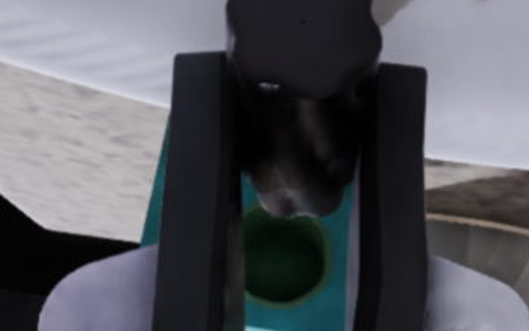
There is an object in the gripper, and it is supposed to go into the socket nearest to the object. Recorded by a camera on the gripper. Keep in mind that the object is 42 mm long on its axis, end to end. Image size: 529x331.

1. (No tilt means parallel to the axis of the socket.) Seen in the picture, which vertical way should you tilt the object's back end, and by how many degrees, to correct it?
Down, 4°
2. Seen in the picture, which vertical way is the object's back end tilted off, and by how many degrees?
Up, 4°
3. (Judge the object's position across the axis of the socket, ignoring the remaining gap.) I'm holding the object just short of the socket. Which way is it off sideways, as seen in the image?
Right.
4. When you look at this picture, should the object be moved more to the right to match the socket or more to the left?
left
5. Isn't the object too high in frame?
Yes
